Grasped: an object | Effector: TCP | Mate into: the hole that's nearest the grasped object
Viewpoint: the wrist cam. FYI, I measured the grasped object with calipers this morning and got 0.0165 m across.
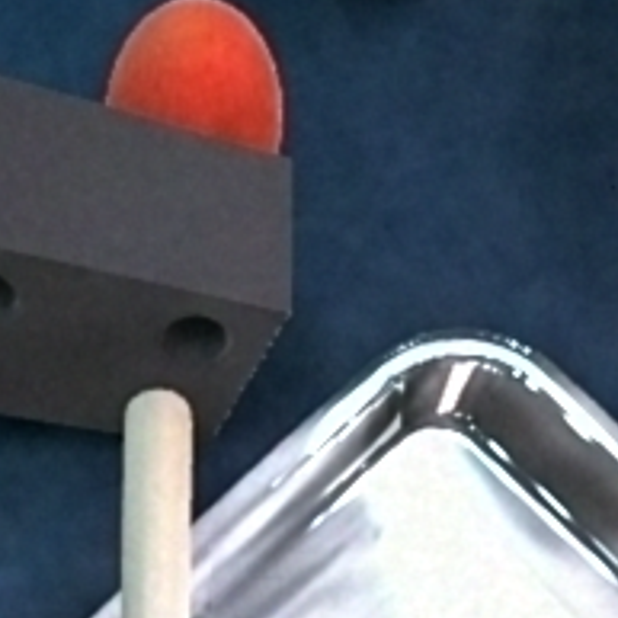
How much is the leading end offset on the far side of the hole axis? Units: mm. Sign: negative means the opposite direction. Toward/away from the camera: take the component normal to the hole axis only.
-7.8
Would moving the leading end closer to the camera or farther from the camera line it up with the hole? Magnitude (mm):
7.8 mm farther
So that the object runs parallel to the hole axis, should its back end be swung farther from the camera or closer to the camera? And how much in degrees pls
1° farther
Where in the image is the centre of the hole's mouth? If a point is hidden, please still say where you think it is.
(193, 340)
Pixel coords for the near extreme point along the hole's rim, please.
(195, 315)
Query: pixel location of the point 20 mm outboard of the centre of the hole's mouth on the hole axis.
(192, 412)
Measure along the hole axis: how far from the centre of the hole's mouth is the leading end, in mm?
23.0 mm
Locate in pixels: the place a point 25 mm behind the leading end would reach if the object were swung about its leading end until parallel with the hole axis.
(156, 500)
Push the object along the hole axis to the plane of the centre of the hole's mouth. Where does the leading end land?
(159, 318)
